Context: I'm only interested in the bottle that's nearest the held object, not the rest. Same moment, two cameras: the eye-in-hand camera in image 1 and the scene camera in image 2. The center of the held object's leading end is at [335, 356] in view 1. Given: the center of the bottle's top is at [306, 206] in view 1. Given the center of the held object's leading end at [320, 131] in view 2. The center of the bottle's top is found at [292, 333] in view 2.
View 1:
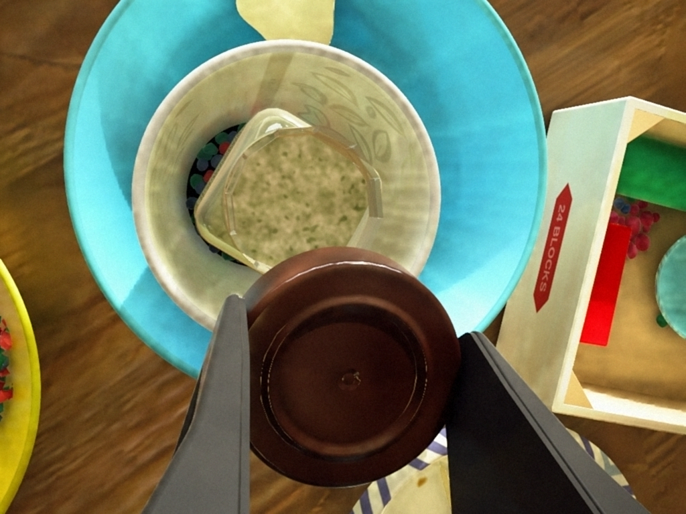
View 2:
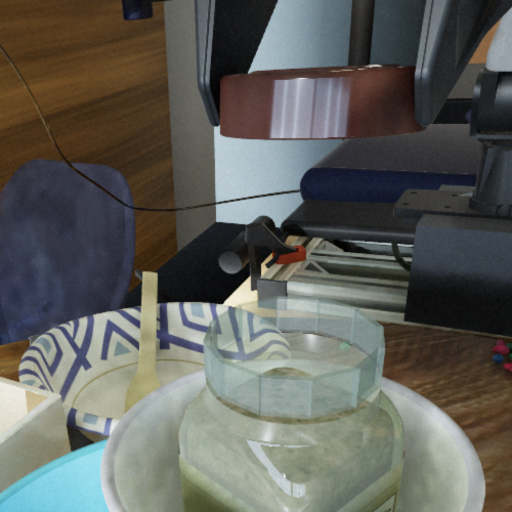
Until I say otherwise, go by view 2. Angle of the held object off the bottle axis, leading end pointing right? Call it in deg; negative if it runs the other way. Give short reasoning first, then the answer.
Leading end at [320, 131]
10 mm back along its center line: [323, 81]
If it were straight, that would be at [322, 81]
The difference has a component of 0.6 px right
At about 4.8 px/mm, that's 0.6 / 4.8 = 0.1 mm
Its tail end leans asin(0.1 / 10) = 1° that way, so its leading end points left
Answer: -1
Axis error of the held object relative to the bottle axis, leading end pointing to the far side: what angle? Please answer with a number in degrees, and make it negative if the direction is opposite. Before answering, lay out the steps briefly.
If it were straight, the held object would be seen about 78° from end-on
It's seen about 86° from end-on
Its tail end leans 86 - 78 = 8° to the far side, so its leading end points to the near side
Answer: -8
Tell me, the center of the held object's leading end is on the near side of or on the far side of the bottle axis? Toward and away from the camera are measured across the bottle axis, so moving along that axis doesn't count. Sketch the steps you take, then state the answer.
Leading end at [320, 131], bottle at [292, 333]
Gap along the axis ≈ 35.8 mm
Pushed straight on, it lands at [312, 281]
Its miss has a component of 52.3 px to the far side
Scale that way ≈ 1.84 px/mm
Offset = 52.3 / 1.84 = 28.4 mm
Answer: far side
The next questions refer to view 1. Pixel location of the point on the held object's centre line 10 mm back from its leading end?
[346, 375]
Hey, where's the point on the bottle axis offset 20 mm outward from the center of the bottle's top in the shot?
[321, 208]
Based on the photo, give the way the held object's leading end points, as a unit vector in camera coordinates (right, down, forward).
[-0.21, -0.23, 0.95]
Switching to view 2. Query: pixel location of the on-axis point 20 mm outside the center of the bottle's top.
[295, 245]
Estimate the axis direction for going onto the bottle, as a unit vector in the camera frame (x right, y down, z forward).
[0.08, 0.84, 0.54]
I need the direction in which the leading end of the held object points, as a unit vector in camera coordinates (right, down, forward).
[0.04, 0.90, 0.43]
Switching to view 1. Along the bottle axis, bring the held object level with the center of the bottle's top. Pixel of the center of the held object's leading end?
[306, 322]
